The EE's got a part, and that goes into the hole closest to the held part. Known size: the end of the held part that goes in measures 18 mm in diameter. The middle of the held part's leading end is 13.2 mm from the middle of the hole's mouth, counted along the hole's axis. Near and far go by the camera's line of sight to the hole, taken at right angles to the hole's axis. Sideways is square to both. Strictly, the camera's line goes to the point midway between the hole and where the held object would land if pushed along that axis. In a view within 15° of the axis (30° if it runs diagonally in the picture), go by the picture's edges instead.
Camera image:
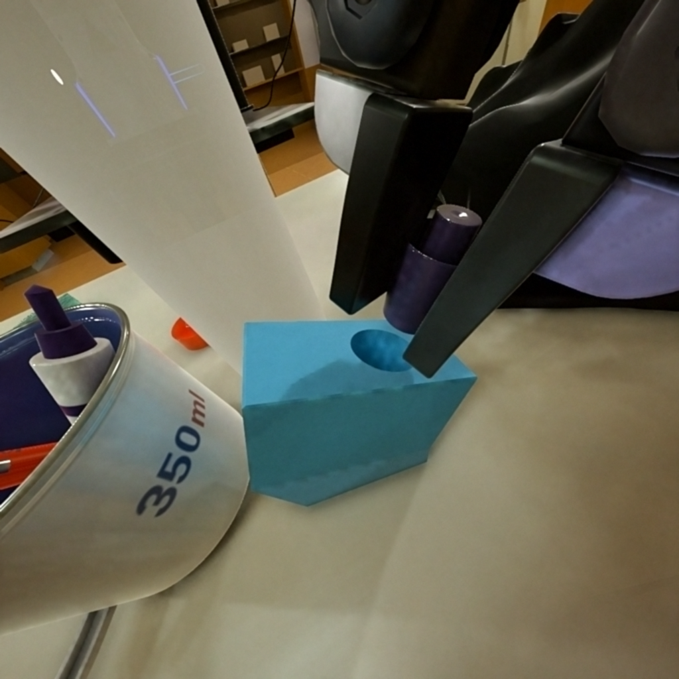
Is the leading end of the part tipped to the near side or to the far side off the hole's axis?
Far side
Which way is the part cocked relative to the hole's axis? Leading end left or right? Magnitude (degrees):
Left, 4°
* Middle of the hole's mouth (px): x=383, y=348
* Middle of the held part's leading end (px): x=408, y=314
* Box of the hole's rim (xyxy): [350, 329, 417, 371]
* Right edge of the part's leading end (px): x=435, y=324
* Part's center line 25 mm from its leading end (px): x=451, y=230
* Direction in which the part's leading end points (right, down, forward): [-0.11, 0.59, 0.80]
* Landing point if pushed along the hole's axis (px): x=395, y=350
